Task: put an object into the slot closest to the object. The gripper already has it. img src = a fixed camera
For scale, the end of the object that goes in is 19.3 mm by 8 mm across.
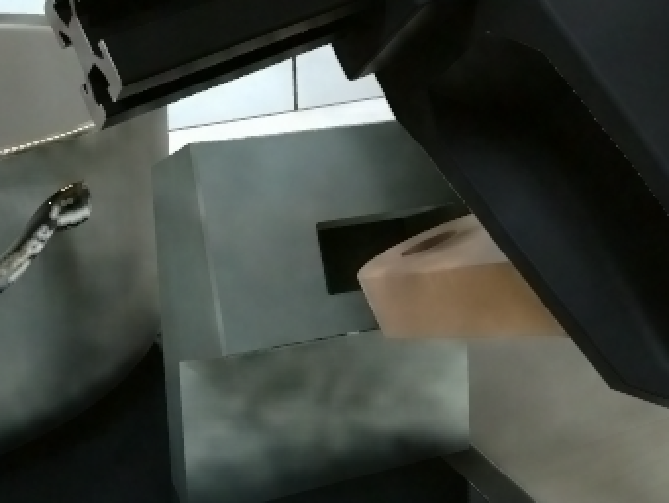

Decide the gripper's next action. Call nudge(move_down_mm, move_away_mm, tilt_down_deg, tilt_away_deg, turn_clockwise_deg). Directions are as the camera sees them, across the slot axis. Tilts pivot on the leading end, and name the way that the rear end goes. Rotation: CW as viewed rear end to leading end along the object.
nudge(-3.7, 0.6, -4, 0, 17)

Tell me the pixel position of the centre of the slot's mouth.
(393,247)

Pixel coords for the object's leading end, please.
(407,274)

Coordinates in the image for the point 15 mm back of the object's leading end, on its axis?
(464,271)

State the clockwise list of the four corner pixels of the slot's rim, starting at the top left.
(315,222), (455,202), (469,271), (327,295)

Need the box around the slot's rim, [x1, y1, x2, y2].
[315, 202, 469, 295]

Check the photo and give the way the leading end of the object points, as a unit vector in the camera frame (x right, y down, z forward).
[-0.34, 0.20, 0.92]

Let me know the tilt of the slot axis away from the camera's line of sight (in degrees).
26°

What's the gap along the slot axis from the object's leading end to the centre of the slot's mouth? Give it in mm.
3.4 mm

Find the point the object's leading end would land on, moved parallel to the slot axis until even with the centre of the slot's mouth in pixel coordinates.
(395,276)
